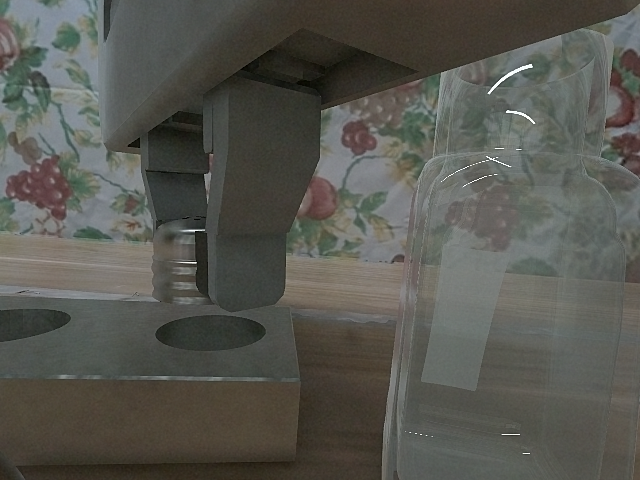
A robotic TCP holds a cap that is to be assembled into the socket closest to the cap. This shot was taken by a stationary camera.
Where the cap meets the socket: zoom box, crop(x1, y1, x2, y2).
crop(100, 230, 310, 440)
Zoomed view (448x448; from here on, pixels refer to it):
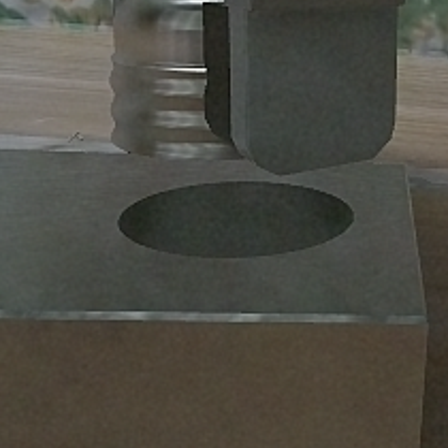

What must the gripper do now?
Swing the cap's tail end 4 degrees to the right, pivoting on its leading end. Move the cap 1.1 mm to the right and 4.0 mm further from the camera. Then push it straight in.
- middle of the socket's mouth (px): [241, 214]
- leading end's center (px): [237, 127]
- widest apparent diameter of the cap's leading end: 242 px
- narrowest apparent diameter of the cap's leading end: 55 px
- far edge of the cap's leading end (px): [238, 103]
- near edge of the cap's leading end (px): [235, 159]
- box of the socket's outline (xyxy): [117, 181, 353, 258]
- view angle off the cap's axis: 76 degrees
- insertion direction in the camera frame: [-0.07, 0.99, 0.07]
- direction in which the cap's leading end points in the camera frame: [-0.02, 0.99, 0.10]
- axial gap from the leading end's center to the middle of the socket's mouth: 14.1 mm
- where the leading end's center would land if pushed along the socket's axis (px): [232, 223]
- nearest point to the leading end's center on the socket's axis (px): [245, 121]
